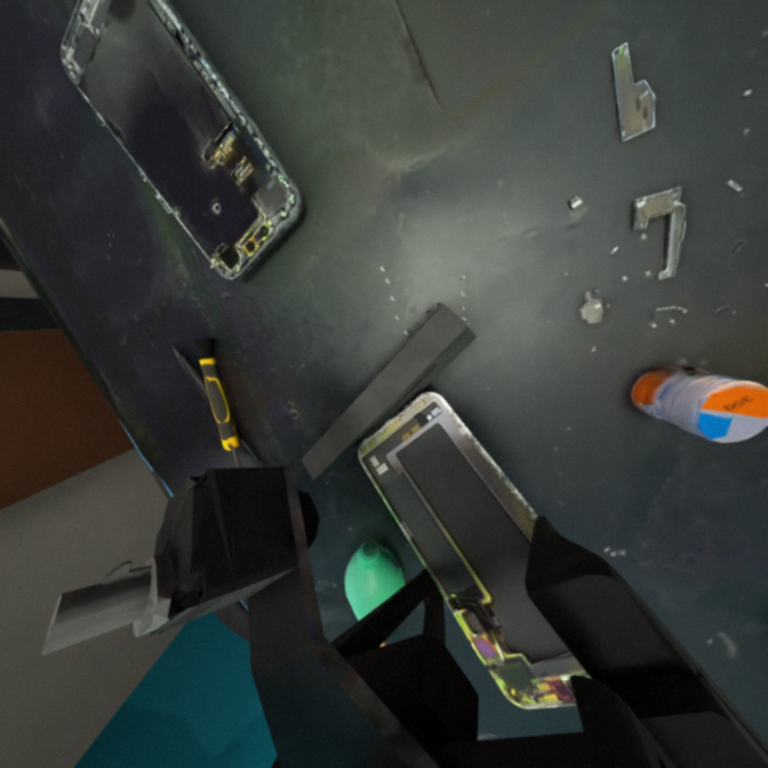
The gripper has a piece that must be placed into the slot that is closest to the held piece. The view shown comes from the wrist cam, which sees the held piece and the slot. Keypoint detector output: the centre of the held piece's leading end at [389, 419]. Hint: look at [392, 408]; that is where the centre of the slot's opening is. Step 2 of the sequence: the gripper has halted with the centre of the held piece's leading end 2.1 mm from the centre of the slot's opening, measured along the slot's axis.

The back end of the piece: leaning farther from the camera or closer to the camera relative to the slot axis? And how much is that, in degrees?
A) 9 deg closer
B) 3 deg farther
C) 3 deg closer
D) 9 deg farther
B
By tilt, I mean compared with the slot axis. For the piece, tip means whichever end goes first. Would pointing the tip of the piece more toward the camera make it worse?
Yes
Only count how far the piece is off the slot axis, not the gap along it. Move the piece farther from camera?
No
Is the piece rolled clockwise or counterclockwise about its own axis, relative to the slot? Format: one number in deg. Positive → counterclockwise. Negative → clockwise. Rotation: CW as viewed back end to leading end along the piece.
0
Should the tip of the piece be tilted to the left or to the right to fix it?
The tip should be tilted to the left.
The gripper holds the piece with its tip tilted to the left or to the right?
The tip is tilted to the right.
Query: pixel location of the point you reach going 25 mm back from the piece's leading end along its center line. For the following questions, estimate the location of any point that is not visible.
[410, 451]
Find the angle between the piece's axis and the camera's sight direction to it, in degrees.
81
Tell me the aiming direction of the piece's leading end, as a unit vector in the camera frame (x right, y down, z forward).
[-0.55, -0.78, 0.28]
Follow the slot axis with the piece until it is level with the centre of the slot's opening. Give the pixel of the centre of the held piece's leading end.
[387, 416]
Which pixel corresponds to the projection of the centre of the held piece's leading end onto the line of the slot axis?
[394, 411]
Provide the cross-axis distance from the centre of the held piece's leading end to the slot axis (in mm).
11.4
